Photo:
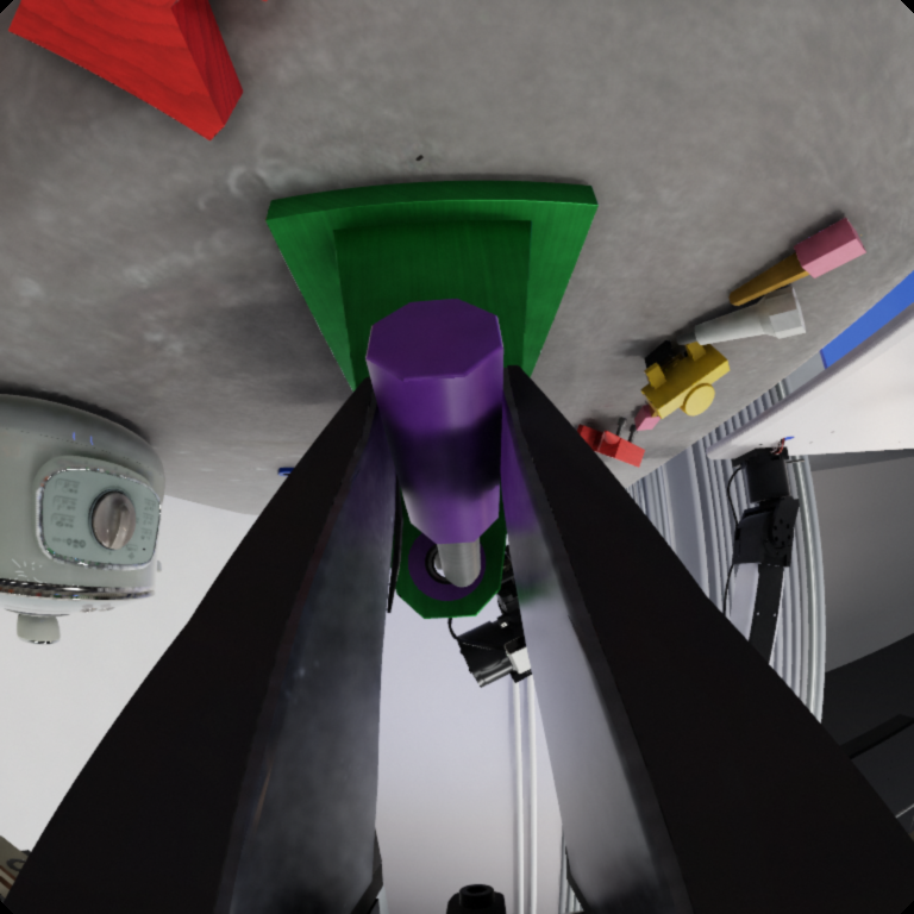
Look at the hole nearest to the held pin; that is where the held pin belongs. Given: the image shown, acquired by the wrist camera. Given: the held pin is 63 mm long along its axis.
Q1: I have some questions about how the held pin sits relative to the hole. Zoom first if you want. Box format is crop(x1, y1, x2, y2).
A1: crop(380, 490, 570, 680)
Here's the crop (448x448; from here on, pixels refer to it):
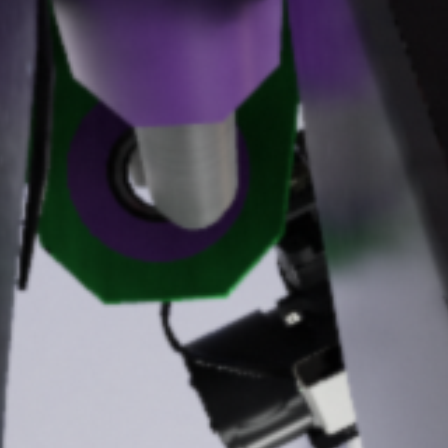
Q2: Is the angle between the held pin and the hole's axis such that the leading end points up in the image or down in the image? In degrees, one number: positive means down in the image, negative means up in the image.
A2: 23.5
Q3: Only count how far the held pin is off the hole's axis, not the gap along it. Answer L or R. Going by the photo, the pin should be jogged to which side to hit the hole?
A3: L
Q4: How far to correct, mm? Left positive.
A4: 3.5 mm
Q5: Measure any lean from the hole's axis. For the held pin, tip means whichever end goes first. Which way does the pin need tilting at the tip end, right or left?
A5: Left
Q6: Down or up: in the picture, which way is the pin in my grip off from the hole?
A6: down
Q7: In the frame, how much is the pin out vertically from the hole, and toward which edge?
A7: 2.8 mm, toward the bottom edge
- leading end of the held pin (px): [194, 200]
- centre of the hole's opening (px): [158, 170]
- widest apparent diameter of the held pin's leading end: 71 px
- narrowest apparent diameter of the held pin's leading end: 65 px
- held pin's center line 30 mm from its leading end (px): [174, 29]
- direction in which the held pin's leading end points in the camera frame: [0.06, 0.62, 0.78]
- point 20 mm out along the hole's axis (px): [152, 167]
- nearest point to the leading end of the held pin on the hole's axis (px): [157, 170]
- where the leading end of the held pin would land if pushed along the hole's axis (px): [194, 199]
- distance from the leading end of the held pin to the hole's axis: 4.5 mm
